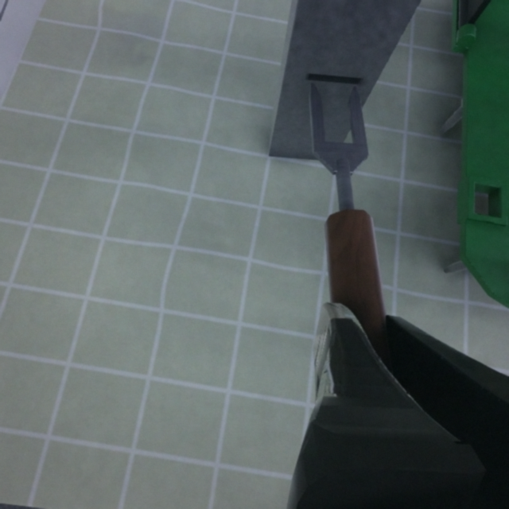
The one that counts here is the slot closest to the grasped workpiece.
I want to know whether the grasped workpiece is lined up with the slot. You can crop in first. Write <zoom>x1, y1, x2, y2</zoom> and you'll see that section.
<zoom>230, 30, 490, 290</zoom>
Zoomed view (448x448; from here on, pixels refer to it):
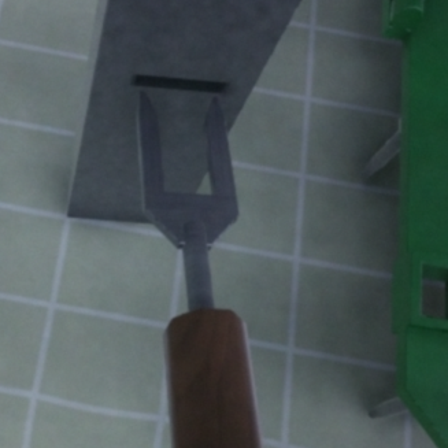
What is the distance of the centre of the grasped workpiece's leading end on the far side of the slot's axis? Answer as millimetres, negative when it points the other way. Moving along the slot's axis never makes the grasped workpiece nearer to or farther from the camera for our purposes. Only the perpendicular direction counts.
-1.8
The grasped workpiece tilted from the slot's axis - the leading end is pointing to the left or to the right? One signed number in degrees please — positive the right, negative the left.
-4
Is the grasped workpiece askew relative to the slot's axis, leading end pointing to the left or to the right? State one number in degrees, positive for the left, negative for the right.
4
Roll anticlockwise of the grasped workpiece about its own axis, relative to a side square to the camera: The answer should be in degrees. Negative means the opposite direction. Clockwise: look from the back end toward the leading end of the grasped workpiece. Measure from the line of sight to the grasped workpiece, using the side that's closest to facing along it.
-21
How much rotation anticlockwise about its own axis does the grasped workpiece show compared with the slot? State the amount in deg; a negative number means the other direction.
-1
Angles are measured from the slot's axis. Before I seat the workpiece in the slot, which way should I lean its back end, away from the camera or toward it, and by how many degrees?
Away from the camera, by 9 degrees.
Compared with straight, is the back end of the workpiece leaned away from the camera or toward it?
Toward the camera
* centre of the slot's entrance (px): [179, 84]
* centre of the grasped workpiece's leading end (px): [178, 97]
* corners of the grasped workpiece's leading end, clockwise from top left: [139, 89], [219, 96], [216, 104], [137, 97]
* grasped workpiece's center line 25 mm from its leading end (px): [185, 165]
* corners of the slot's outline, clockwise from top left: [136, 74], [226, 82], [221, 93], [133, 85]
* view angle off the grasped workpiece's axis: 41°
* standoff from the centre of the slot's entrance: 5.8 mm
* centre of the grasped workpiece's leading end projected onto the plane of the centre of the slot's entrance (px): [178, 79]
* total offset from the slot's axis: 1.8 mm
